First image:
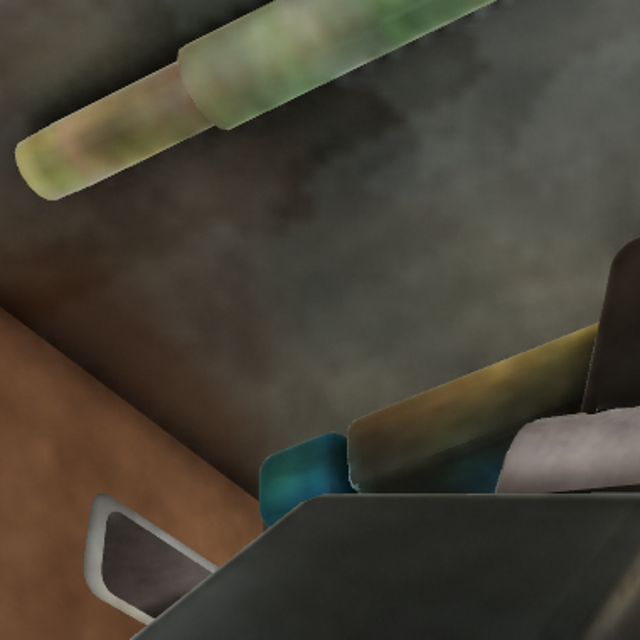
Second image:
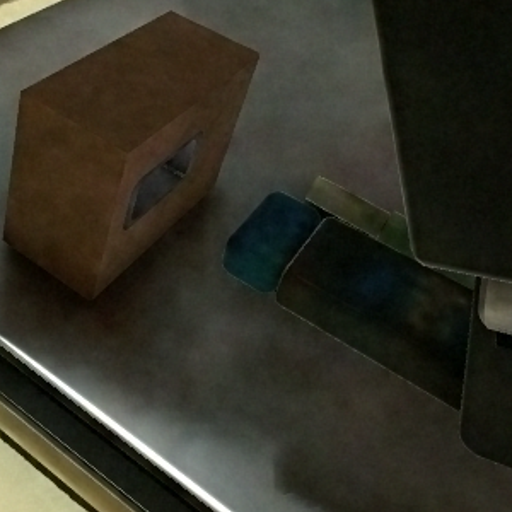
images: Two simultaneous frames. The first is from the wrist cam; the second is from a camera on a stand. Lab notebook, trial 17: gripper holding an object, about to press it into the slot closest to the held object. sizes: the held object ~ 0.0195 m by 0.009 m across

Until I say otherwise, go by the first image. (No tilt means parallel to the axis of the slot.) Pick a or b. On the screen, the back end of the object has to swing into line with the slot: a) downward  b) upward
b
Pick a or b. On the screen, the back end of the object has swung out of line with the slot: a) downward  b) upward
a
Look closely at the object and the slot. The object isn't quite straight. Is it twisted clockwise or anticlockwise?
anticlockwise
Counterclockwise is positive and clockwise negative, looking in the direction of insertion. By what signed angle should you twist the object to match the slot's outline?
-4°
